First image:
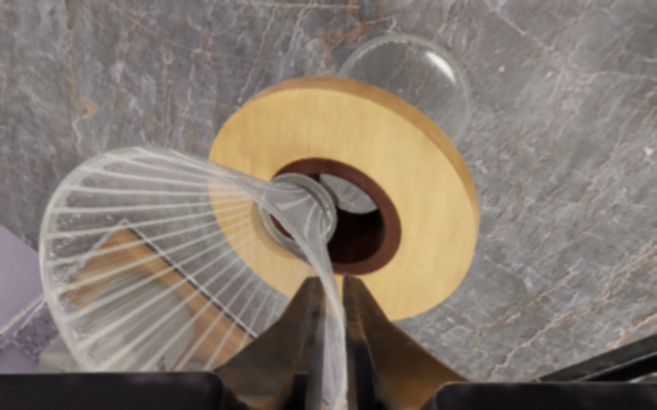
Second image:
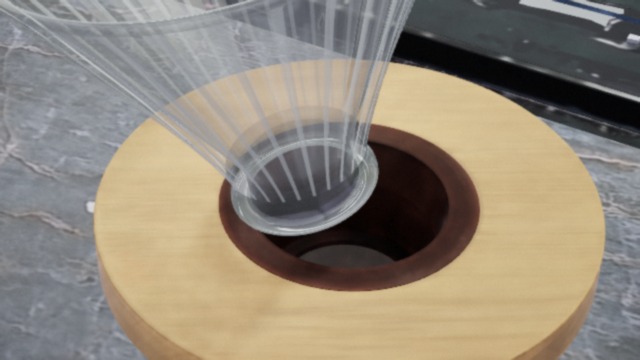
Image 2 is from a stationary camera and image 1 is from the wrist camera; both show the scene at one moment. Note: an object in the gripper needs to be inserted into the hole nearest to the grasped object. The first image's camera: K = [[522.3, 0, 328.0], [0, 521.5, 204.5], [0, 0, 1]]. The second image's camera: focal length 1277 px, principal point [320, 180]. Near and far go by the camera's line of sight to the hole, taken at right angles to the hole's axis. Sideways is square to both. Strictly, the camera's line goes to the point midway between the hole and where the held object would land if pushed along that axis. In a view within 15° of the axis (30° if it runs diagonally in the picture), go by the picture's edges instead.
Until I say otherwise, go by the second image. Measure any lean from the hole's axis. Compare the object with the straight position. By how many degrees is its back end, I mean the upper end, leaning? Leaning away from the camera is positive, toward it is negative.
-3°
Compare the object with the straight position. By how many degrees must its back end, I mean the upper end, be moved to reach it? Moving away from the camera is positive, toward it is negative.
+3°
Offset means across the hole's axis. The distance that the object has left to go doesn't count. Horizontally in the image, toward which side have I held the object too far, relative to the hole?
The left.
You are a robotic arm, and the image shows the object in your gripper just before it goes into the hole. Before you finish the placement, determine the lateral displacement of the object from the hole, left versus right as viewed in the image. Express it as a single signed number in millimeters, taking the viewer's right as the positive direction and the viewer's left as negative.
-10.1 mm
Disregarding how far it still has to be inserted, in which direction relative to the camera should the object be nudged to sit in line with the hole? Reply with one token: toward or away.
away
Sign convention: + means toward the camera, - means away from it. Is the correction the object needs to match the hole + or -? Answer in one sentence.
The correction is -.
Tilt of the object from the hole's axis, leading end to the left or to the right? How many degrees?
right, 13°
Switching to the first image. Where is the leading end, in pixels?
[297, 212]
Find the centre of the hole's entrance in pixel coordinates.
[330, 221]
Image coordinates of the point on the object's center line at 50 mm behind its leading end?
[234, 270]
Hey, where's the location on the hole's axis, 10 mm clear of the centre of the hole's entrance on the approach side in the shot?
[321, 235]
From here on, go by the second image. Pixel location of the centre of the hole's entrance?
[349, 199]
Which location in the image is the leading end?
[305, 184]
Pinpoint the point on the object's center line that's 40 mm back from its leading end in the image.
[262, 41]
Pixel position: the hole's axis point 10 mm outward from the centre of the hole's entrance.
[350, 166]
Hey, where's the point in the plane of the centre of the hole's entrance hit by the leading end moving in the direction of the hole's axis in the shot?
[304, 228]
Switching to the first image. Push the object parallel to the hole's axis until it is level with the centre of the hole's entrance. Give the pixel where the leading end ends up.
[310, 194]
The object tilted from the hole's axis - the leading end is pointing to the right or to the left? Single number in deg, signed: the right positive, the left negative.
+6
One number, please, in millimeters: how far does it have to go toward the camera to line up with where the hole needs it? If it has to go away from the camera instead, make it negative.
-6.5 mm
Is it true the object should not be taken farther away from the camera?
No
